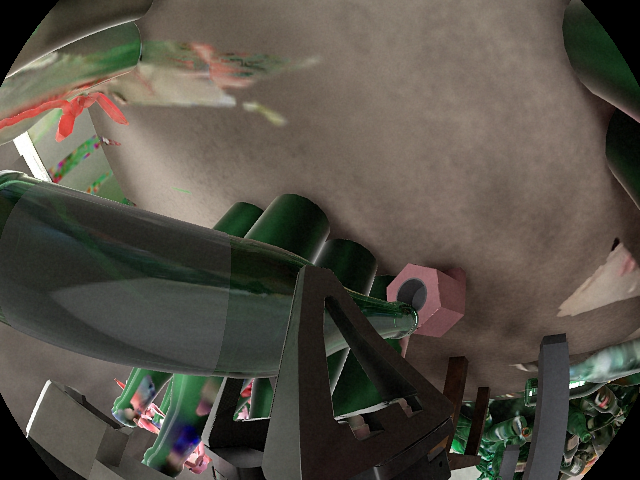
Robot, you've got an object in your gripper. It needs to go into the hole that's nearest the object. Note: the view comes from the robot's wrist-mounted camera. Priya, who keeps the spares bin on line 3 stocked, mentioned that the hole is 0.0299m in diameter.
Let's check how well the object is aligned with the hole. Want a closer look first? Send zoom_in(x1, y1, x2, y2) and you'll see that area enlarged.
zoom_in(280, 260, 450, 430)
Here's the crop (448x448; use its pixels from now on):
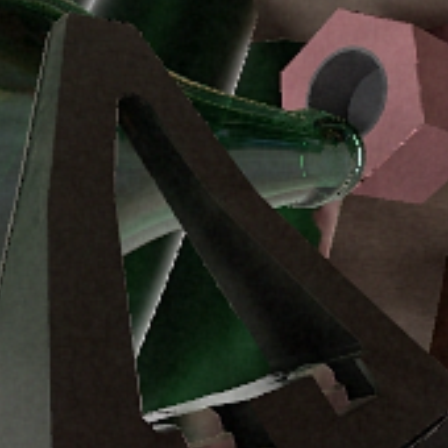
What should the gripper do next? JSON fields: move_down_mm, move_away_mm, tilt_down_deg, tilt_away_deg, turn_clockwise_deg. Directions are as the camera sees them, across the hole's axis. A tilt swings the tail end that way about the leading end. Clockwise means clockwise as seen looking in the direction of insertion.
{"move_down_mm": -19.9, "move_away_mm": 5.7, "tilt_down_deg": -7, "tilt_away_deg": 5, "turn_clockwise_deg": 0}
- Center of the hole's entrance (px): (344, 95)
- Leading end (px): (332, 158)
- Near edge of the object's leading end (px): (366, 169)
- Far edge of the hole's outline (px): (311, 87)
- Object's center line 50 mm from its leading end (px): (221, 156)
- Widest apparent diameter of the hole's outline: 94 px
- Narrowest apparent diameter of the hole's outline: 72 px
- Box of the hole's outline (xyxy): [308, 50, 383, 141]
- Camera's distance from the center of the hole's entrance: 21.0 cm
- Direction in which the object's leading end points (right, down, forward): [0.80, 0.24, 0.55]
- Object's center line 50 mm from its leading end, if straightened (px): (215, 129)
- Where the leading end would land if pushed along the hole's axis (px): (338, 160)
